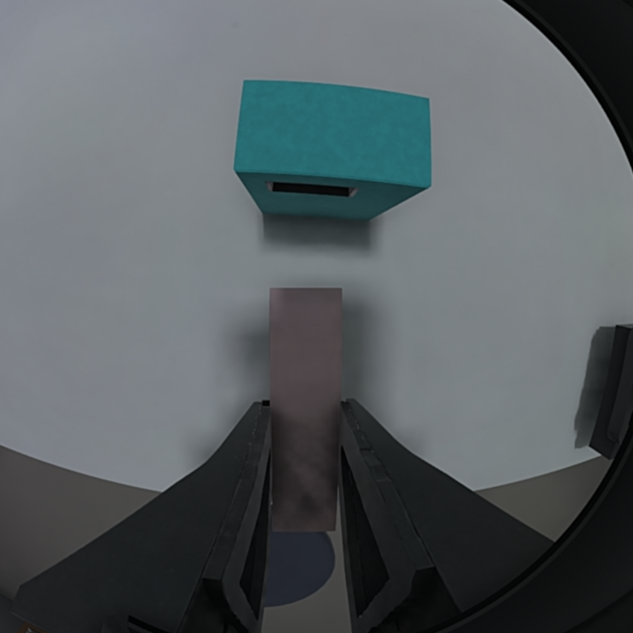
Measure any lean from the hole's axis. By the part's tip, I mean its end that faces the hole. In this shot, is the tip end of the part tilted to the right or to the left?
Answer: It's tilted to the left.
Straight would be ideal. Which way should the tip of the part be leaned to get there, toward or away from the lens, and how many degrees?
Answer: Toward the lens, 7°
